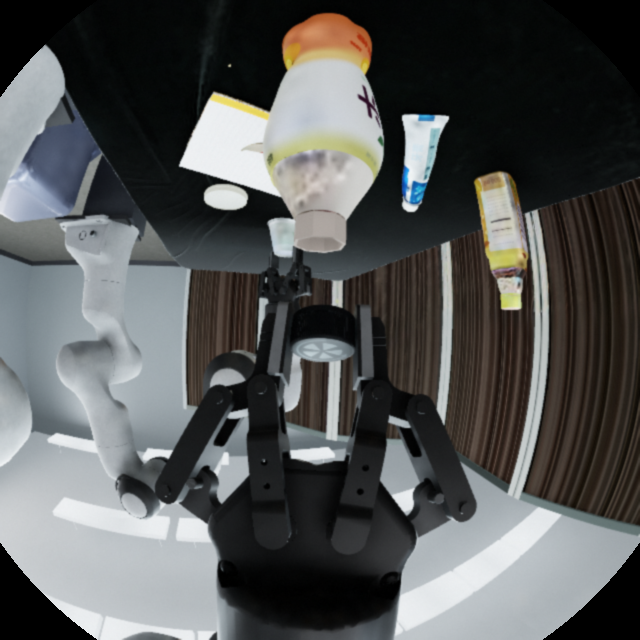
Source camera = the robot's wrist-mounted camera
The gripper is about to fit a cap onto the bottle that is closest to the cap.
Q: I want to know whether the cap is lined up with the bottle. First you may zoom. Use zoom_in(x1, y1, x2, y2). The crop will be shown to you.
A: zoom_in(260, 210, 430, 380)
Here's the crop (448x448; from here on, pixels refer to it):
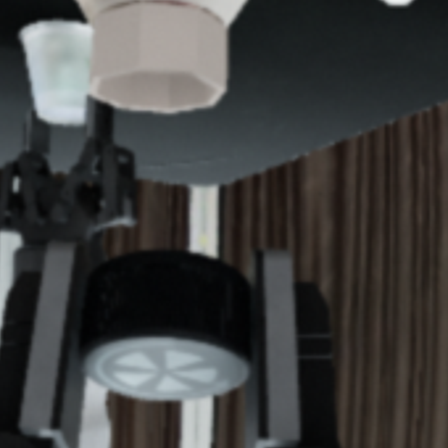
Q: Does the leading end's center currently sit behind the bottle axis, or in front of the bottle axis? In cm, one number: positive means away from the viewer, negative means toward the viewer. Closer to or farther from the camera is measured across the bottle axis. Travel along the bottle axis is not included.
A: +0.96
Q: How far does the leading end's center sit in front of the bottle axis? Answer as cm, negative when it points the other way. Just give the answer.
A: -0.96
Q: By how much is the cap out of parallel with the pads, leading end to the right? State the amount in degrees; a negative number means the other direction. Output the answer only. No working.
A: 0
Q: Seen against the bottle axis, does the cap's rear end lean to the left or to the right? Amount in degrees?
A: Left, 1°
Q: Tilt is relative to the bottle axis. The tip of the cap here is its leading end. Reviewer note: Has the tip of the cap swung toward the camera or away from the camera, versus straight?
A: The tip has swung 27° away from the camera.
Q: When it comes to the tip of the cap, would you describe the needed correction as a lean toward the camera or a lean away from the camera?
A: Toward
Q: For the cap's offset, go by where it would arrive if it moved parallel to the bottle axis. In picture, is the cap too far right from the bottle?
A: Yes
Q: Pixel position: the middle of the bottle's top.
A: [155, 92]
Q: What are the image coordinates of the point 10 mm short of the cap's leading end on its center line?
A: [165, 341]
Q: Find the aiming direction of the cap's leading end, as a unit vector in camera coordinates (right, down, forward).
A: [0.05, -0.87, 0.49]
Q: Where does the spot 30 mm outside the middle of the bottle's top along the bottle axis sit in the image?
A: [149, 254]
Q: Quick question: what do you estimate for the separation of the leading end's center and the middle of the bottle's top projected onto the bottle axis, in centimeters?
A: 3.64 cm
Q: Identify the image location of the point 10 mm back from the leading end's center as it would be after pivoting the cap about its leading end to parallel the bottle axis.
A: [166, 346]
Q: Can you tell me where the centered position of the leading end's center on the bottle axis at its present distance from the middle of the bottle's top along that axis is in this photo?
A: [148, 291]
